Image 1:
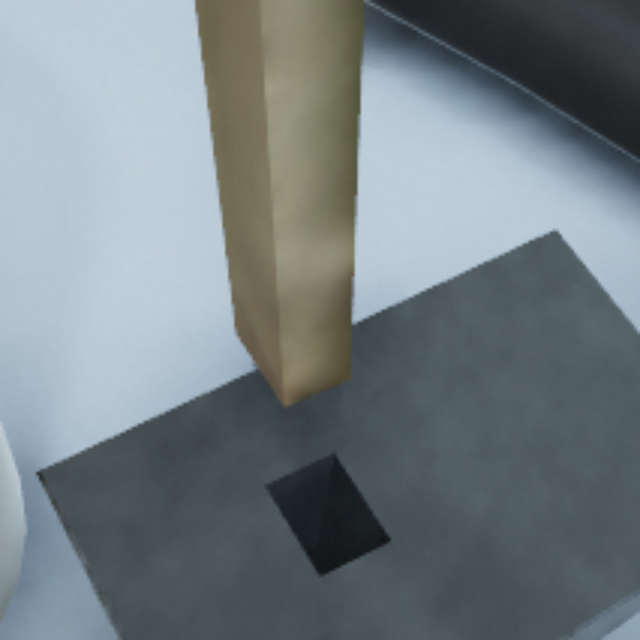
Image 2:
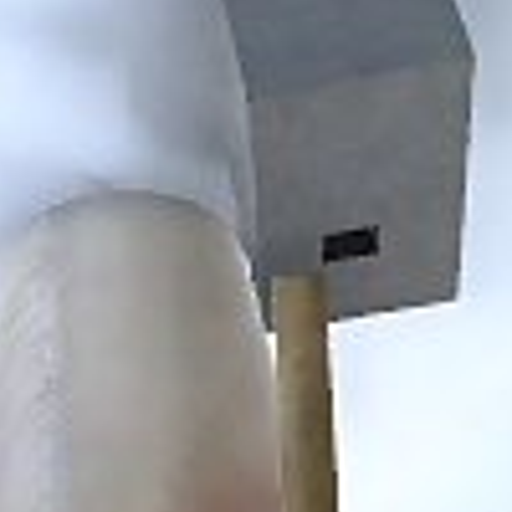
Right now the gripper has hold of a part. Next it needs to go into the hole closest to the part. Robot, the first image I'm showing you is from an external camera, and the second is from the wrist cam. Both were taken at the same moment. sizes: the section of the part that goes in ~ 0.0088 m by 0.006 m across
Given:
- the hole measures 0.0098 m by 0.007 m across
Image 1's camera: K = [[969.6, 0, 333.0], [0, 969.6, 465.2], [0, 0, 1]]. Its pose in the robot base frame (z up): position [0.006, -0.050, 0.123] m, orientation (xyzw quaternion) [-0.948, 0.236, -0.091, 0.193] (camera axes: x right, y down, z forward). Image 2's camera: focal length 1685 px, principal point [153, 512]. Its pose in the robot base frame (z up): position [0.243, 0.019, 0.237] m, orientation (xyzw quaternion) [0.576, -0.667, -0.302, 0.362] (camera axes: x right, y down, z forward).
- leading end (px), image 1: [292, 357]
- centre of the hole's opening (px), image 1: [327, 513]
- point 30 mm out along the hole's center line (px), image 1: [365, 328]
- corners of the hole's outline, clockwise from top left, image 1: [264, 485], [333, 450], [391, 541], [321, 579]
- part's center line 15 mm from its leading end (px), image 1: [286, 225]
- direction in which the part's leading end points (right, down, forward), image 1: [-0.01, 0.52, 0.86]
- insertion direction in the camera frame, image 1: [-0.08, 0.41, 0.91]
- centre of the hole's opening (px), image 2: [351, 244]
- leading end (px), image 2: [298, 286]
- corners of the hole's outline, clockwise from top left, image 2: [322, 235], [379, 225], [379, 253], [323, 263]
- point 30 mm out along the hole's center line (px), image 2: [388, 381]
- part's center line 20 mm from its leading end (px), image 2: [303, 381]
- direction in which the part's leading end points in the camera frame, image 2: [0.00, -0.84, 0.55]
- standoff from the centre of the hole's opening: 8.9 mm
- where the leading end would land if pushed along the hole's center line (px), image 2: [288, 247]
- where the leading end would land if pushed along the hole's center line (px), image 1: [288, 407]

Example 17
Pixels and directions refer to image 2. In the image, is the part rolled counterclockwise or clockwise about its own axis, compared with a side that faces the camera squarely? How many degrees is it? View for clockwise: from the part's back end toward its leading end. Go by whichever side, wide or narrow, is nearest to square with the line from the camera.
Can't tell exactly from this view: somewhere between 8° clockwise and 28° counterclockwise. A closer look or another angle would help.

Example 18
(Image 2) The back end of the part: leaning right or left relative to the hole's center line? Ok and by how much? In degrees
8° left

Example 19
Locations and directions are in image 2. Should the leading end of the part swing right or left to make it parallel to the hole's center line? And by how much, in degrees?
8° left

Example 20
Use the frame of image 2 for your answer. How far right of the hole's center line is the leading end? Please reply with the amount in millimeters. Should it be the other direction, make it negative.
-10.2

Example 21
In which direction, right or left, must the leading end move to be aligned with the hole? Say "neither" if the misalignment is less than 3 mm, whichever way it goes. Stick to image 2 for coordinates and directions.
right

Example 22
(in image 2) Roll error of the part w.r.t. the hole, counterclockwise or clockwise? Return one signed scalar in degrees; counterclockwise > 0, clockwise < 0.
-1

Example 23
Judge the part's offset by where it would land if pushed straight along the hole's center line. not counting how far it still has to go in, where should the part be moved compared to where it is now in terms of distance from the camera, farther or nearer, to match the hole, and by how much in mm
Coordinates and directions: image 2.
farther, 3.7 mm

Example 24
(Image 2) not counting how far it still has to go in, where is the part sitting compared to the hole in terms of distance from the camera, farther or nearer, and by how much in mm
nearer, 3.7 mm
